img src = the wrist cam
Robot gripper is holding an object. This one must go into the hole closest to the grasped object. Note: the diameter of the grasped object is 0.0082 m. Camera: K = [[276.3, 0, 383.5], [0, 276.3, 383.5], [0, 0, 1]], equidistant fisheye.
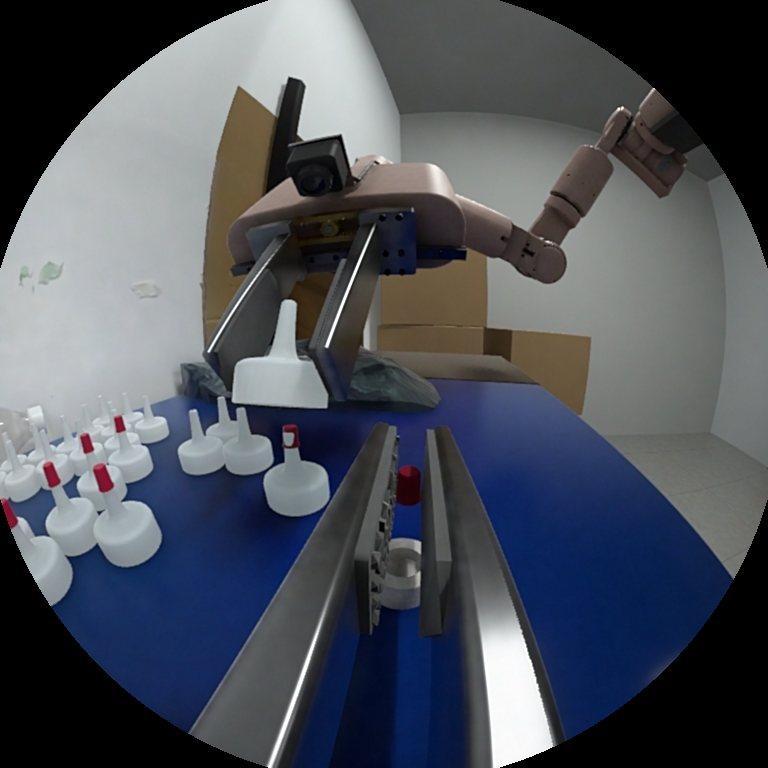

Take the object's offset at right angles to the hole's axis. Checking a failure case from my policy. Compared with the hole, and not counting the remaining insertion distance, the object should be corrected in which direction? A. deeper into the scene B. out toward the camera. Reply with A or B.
B
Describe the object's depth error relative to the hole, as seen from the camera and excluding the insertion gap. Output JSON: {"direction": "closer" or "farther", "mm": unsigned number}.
{"direction": "farther", "mm": 6.4}
